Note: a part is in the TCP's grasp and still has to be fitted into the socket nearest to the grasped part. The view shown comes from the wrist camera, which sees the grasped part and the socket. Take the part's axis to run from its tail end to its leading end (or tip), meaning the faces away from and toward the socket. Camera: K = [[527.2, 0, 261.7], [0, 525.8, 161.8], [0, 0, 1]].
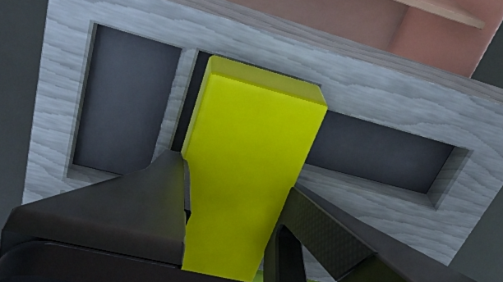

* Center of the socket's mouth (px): x=225, y=167
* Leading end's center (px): x=231, y=166
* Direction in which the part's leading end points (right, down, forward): [-0.08, -0.51, 0.86]
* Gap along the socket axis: 3 mm
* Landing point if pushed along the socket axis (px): x=231, y=161
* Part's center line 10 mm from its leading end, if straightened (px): x=232, y=187
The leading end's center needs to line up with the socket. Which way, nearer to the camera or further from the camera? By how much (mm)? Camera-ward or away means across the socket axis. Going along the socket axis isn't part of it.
Further, 2 mm
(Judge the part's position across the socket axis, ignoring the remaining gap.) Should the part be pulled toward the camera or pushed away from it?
pushed
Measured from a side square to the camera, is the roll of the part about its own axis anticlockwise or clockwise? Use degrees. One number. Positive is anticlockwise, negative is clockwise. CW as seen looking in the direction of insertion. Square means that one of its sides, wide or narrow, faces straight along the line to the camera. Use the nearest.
-20
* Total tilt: 1°
